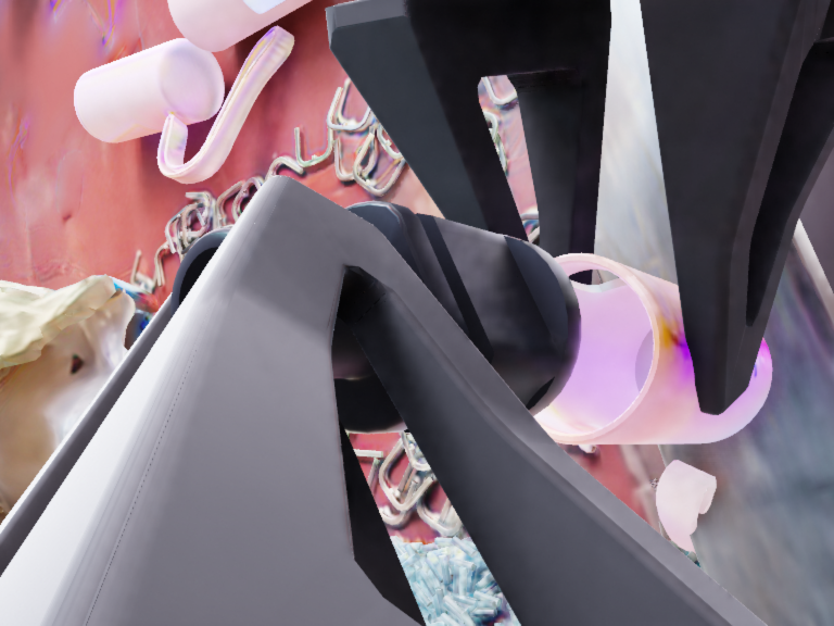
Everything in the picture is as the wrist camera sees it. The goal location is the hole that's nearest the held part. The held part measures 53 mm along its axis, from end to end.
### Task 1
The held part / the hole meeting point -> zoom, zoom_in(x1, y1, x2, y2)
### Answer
zoom_in(310, 130, 700, 520)
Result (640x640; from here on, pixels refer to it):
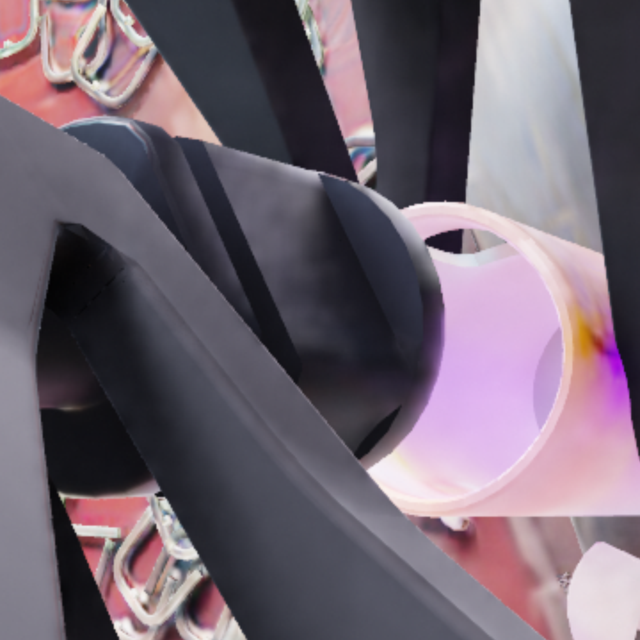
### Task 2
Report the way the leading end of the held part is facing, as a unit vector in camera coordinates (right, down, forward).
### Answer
[0.60, 0.07, 0.79]
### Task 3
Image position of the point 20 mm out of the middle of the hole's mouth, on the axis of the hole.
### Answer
(318, 337)
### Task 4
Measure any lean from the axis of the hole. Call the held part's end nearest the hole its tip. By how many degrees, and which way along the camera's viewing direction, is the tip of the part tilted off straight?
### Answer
2° away from the camera
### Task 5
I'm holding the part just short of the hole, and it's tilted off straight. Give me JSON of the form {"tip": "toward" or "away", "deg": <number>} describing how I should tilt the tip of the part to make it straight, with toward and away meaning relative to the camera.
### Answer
{"tip": "toward", "deg": 2}
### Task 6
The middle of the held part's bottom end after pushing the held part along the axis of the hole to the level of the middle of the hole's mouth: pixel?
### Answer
(413, 349)
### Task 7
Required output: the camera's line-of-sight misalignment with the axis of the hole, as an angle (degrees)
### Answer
28°
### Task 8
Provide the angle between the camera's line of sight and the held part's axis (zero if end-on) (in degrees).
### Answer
32°
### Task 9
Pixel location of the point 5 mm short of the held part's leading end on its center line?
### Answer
(279, 326)
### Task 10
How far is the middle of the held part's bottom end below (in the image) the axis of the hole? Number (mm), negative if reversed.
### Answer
-0.5
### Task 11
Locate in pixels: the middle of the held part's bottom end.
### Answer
(310, 330)
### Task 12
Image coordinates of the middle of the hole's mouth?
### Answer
(426, 356)
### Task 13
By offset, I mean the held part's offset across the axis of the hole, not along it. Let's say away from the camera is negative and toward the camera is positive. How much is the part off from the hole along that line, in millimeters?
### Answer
-1.6 mm
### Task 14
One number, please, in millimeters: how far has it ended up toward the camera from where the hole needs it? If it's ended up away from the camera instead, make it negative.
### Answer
-1.6 mm
